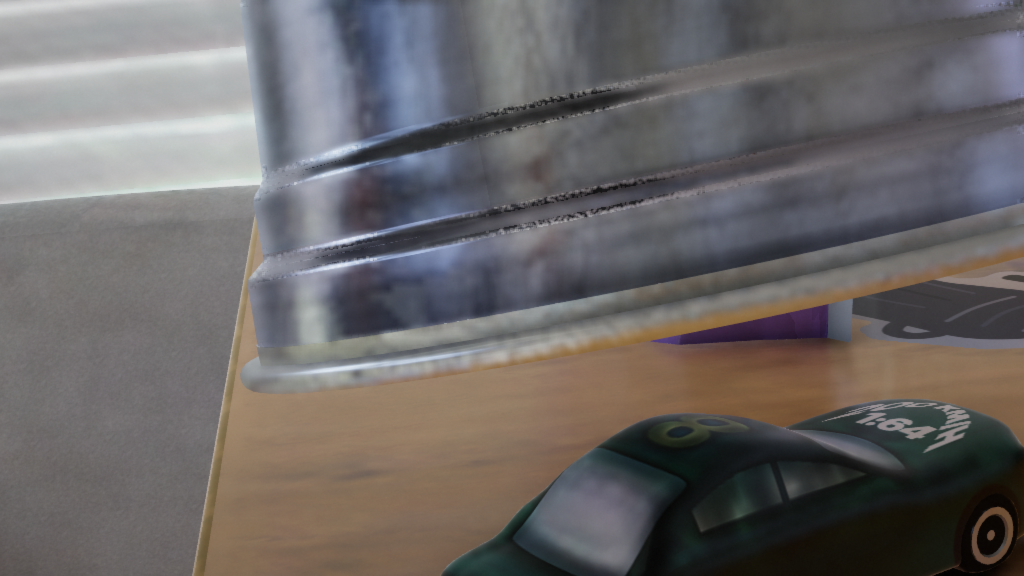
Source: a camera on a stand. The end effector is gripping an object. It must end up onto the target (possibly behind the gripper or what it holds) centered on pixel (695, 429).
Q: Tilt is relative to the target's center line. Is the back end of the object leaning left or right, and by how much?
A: Left, 7°
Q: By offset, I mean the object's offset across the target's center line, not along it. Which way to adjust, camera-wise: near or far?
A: Near.
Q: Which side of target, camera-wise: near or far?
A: Far.
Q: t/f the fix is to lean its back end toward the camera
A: true
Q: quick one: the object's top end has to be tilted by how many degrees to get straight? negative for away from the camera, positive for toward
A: +11°
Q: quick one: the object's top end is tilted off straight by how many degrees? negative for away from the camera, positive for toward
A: -11°
